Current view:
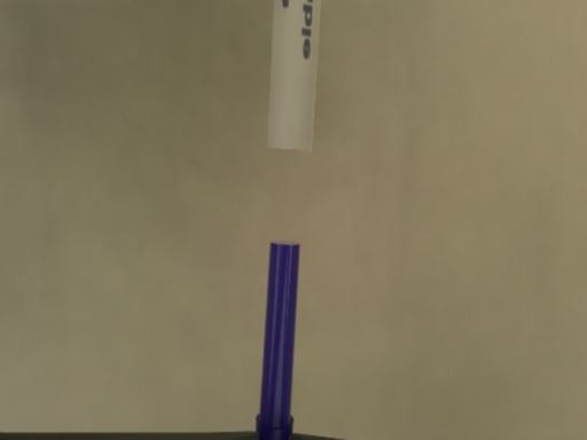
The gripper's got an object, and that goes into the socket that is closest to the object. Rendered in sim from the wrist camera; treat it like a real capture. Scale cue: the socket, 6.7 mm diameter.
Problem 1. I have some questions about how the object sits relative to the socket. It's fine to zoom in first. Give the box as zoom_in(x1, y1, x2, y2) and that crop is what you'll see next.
zoom_in(60, 100, 390, 430)
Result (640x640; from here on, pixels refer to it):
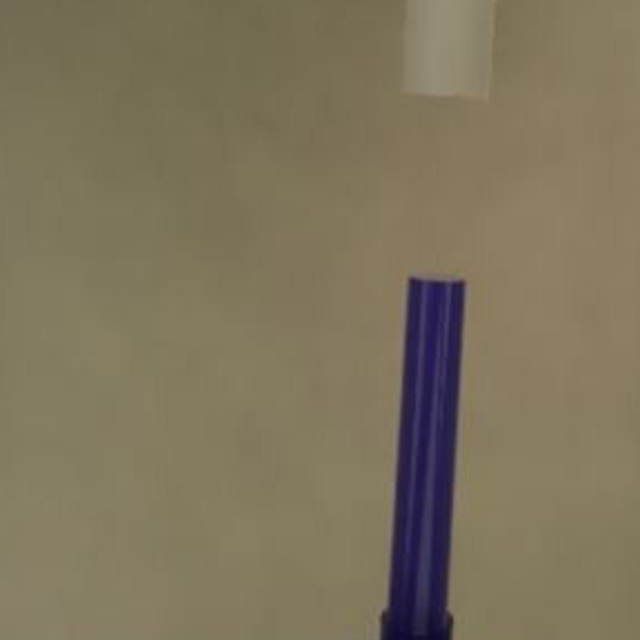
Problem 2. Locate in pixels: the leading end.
[437, 277]
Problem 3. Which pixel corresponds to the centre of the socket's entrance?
[445, 95]
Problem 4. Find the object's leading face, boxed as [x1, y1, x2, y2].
[408, 273, 465, 281]
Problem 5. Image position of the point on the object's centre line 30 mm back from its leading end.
[420, 559]
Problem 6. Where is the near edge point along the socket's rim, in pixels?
[445, 95]
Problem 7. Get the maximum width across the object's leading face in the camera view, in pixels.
58 px
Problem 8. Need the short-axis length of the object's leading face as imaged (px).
7 px
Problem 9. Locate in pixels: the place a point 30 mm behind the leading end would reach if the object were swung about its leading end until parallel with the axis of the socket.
[422, 547]
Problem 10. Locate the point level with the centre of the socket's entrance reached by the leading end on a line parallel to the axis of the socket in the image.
[446, 96]
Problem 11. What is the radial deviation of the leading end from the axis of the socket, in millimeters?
3.5 mm
